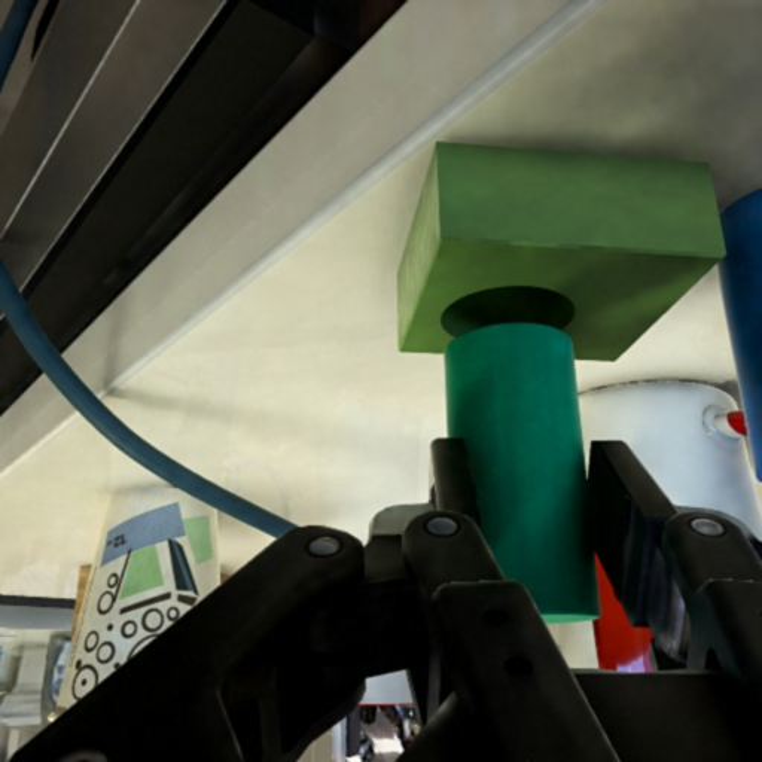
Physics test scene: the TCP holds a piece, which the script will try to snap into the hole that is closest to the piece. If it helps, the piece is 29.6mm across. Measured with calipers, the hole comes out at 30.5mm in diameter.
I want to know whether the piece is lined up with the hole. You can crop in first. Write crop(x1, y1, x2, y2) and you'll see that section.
crop(280, 140, 720, 580)
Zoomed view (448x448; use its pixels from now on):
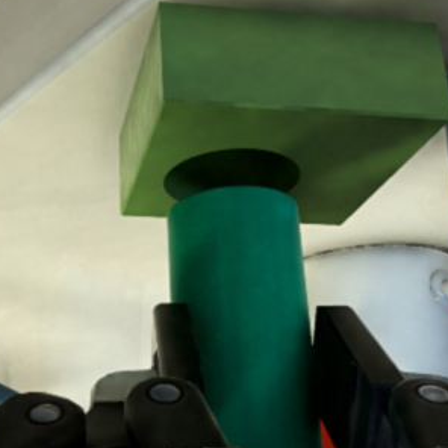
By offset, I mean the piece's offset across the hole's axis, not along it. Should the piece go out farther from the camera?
No
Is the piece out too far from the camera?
Yes
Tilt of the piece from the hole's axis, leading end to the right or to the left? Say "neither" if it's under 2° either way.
neither
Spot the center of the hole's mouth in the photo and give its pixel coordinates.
[231, 181]
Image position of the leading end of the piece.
[231, 212]
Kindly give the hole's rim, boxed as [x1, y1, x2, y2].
[163, 148, 300, 208]
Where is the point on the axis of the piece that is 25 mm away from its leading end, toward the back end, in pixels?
[239, 317]
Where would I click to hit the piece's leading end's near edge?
[229, 184]
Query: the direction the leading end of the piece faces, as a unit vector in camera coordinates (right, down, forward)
[-0.01, -0.93, 0.36]
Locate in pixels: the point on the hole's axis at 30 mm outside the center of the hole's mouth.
[240, 308]
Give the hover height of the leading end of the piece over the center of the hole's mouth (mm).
5.4
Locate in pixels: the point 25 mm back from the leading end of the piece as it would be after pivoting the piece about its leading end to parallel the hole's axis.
[239, 317]
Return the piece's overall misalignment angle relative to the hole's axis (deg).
1
